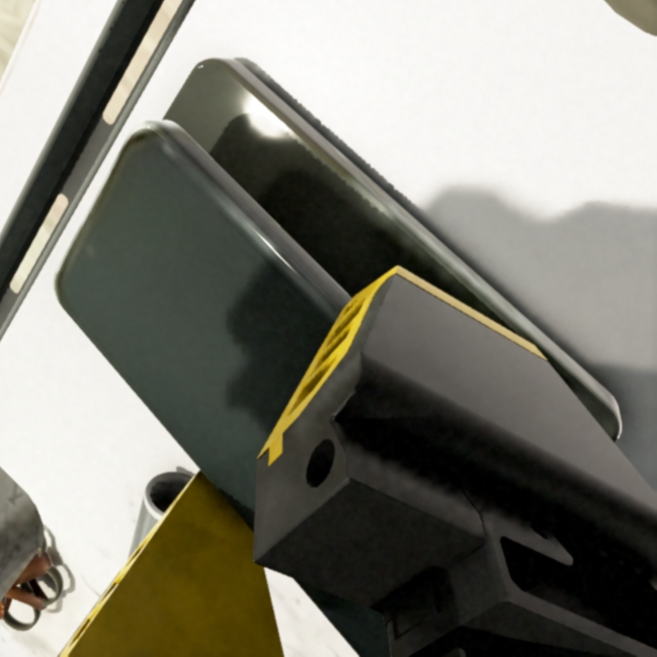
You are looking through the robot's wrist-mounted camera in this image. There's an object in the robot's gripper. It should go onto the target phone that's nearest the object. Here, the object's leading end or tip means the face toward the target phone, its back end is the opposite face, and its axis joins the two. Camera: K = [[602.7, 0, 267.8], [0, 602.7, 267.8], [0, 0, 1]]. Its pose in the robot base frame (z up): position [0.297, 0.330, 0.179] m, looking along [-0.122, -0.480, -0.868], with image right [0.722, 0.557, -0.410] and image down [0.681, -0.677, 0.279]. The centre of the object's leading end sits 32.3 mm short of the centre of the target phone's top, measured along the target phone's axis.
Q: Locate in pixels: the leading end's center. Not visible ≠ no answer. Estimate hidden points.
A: x=283, y=389
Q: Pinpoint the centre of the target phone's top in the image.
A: x=323, y=315
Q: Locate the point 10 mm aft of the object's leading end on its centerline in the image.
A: x=265, y=404
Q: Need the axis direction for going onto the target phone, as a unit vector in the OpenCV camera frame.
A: [0.41, -0.28, 0.87]
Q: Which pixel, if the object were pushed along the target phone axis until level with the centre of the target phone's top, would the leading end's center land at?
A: x=322, y=343
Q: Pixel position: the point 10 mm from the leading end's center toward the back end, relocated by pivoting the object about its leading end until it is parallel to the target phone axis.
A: x=268, y=406
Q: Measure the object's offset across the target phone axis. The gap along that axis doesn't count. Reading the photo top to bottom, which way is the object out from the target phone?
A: Toward the bottom
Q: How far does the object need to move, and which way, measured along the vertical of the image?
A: 9.3 mm toward the top
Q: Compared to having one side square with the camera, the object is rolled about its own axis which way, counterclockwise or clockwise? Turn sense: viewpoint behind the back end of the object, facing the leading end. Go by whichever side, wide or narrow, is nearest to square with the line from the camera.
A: counterclockwise
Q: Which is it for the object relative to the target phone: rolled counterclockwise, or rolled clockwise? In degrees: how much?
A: 0°
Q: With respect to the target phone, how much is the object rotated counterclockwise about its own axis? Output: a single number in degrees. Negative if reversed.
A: 0
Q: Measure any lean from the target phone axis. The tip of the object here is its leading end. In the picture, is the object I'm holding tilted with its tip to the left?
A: No
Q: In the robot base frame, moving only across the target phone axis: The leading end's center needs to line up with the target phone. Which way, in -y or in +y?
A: +y
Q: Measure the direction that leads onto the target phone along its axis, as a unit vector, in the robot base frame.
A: [0.00, 0.00, -1.00]
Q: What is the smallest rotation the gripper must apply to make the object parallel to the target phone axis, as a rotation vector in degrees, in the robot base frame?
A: [-1, 6, 0]
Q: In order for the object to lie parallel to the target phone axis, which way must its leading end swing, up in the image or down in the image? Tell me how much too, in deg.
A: up, 2°
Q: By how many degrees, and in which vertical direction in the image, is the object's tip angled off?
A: 2° down
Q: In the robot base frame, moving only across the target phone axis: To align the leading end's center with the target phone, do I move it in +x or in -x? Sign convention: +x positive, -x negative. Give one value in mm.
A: -5.8
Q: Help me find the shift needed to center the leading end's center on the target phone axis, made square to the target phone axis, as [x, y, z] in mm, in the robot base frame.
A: [-5.8, 7.3, 0.0]
